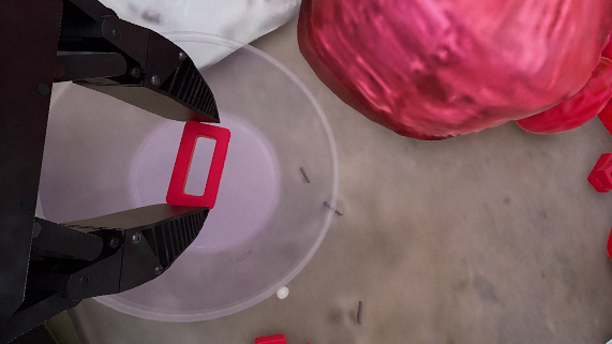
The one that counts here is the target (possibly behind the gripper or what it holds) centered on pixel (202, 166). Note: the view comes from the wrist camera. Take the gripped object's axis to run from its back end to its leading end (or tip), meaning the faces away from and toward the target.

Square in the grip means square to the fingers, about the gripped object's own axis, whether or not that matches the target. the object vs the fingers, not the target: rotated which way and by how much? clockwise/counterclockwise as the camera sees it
clockwise, 7°

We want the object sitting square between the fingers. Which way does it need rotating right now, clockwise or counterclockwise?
It needs rotating counterclockwise, by 7°.
